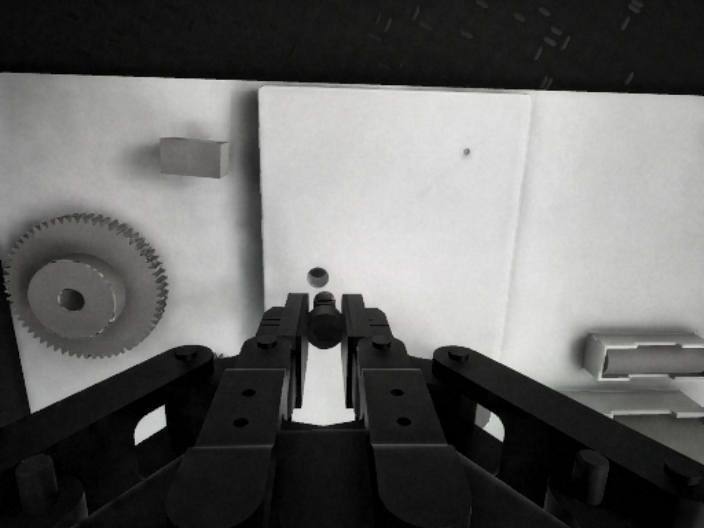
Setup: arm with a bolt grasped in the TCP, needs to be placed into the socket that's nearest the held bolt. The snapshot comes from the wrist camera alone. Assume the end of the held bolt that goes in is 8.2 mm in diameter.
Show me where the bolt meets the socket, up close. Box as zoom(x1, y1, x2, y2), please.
zoom(260, 230, 400, 370)
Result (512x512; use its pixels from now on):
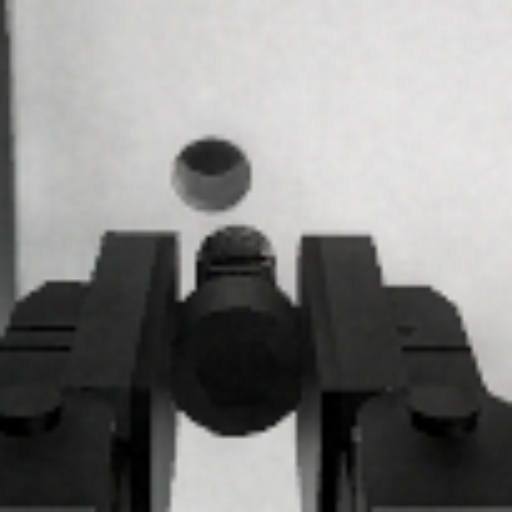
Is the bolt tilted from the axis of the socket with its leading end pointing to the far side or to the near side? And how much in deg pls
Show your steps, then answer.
Leading end at (236, 260)
20 mm back along its center line: (237, 336)
If it were straight, that would be at (238, 337)
The difference has a component of 1.4 px to the near side
At about 9.83 px/mm, that's 1.4 / 9.83 = 0.1 mm
Its back end leans asin(0.1 / 20) = 0° that way
=> 0°
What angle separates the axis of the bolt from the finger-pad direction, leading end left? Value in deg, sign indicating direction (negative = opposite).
1
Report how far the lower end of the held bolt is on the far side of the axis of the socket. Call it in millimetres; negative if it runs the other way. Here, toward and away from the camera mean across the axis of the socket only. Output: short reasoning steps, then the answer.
Leading end at (236, 260), socket at (210, 176)
Gap along the axis ≈ 18.5 mm
Pushed straight in, it lands at (234, 202)
Its miss has a component of 26.5 px to the far side
Scale that way ≈ 8.22 px/mm
Offset = 26.5 / 8.22 = 3.2 mm
=> 3.2
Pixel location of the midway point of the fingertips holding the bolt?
(237, 360)
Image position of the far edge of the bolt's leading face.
(236, 297)
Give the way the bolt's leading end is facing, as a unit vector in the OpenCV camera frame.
[-0.06, -0.28, 0.96]
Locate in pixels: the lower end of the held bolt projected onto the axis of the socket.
(210, 232)
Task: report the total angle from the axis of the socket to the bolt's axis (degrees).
0
